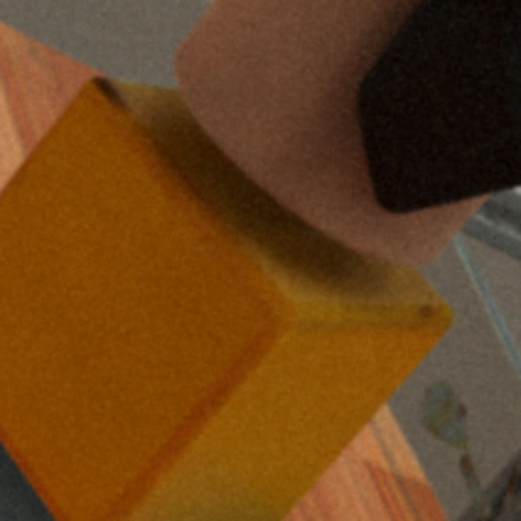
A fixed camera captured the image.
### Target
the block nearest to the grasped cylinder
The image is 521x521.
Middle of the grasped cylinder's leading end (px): (304, 155)
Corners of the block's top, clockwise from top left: (87, 67), (275, 99), (466, 316), (292, 315)
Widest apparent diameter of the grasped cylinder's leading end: 333 px
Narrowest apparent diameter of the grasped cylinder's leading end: 106 px
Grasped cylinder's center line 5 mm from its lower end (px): (338, 113)
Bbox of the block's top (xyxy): [87, 67, 466, 316]
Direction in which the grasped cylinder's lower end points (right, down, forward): [-0.61, 0.75, 0.25]
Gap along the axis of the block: 4.7 mm
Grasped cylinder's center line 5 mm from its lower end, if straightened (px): (338, 113)
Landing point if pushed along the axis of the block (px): (272, 194)

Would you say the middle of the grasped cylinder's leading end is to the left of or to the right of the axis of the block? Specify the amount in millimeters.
Left, 0.8 mm

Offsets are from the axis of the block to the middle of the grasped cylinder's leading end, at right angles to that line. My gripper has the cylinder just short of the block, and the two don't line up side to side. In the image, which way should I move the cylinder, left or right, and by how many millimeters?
Right, 0.8 mm

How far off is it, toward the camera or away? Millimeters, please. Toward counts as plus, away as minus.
+1.6 mm

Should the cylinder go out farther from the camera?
Yes

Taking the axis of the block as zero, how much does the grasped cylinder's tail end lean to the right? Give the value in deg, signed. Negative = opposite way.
0.0

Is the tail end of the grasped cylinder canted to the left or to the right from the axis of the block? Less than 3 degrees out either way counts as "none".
none
